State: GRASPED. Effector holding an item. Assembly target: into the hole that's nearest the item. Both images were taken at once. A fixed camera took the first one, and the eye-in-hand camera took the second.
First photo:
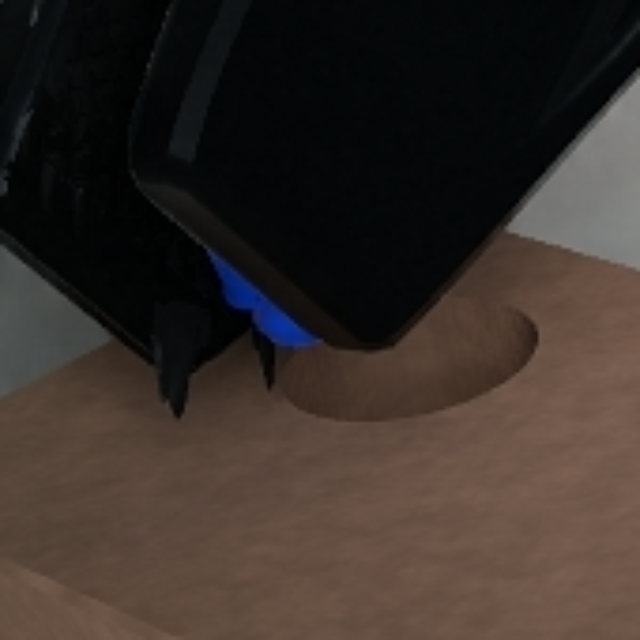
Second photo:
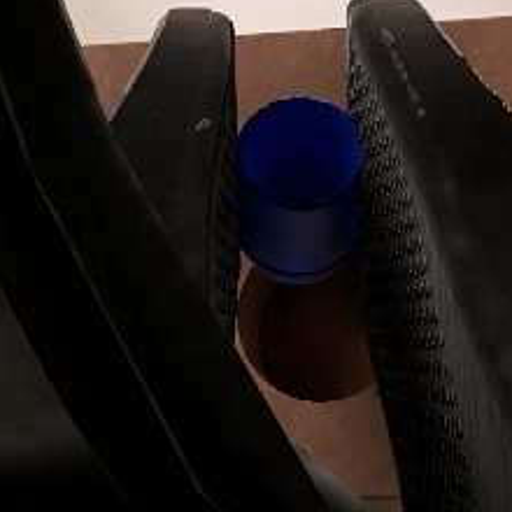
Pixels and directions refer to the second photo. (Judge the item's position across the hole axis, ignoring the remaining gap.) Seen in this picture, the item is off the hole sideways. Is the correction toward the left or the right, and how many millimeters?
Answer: Toward the right, 1.2 mm

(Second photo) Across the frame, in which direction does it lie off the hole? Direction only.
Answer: left

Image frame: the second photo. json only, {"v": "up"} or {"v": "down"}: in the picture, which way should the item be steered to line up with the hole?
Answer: {"v": "down"}

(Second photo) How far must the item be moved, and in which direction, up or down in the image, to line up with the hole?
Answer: 5.5 mm down

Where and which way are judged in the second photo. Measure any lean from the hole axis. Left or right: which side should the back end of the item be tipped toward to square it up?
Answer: Left

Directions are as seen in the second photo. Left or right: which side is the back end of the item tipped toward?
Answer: Right

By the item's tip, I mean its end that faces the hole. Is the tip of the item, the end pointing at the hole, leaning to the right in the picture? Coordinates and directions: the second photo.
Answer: No

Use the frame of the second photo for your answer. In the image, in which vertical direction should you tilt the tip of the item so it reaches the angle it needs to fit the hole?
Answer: Up
